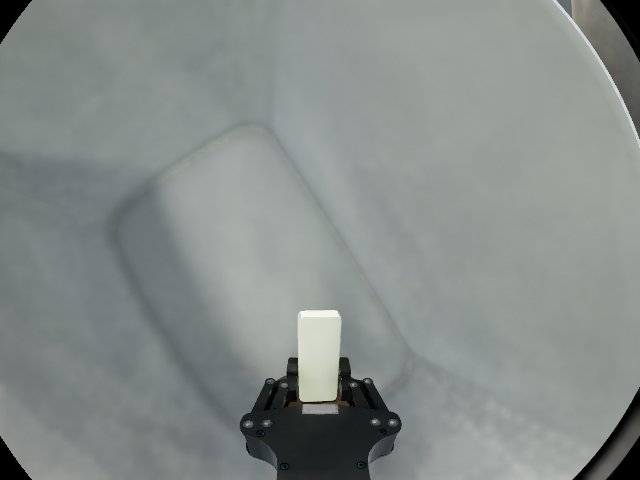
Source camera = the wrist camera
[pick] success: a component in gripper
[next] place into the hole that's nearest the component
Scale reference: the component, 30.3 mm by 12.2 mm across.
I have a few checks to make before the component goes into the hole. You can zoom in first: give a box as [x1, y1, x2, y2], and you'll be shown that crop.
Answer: [240, 310, 400, 470]
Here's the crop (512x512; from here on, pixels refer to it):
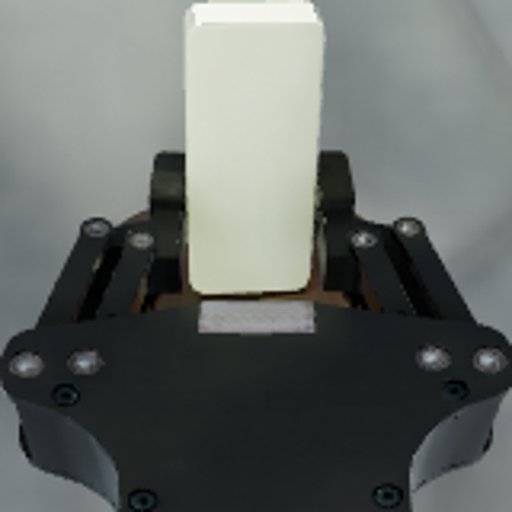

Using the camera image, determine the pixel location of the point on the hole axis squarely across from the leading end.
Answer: (255, 272)

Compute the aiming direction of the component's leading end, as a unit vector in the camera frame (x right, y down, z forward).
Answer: [-0.02, 0.99, 0.13]

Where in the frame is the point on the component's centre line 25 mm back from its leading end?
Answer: (250, 207)

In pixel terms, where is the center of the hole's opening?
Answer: (255, 280)

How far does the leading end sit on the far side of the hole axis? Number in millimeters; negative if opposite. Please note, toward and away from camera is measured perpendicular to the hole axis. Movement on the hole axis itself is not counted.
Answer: -2.7

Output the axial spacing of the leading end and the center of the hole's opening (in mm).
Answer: 3.7 mm

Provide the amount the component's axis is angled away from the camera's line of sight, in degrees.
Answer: 47°

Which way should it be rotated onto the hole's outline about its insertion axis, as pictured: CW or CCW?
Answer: CCW

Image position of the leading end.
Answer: (248, 280)

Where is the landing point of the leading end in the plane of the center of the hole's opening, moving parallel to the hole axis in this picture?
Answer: (248, 288)

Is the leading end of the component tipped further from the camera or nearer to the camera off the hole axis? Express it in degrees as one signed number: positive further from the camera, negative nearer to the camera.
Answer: -8

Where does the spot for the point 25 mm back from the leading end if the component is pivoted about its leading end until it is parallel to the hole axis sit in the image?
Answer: (248, 216)

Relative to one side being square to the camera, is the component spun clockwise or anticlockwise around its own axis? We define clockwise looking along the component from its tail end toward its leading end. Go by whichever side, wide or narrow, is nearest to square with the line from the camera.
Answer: anticlockwise

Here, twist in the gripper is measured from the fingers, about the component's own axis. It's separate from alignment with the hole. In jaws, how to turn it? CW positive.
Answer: +3°

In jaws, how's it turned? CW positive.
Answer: -3°

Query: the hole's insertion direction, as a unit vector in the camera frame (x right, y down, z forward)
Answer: [0.00, 0.96, 0.27]
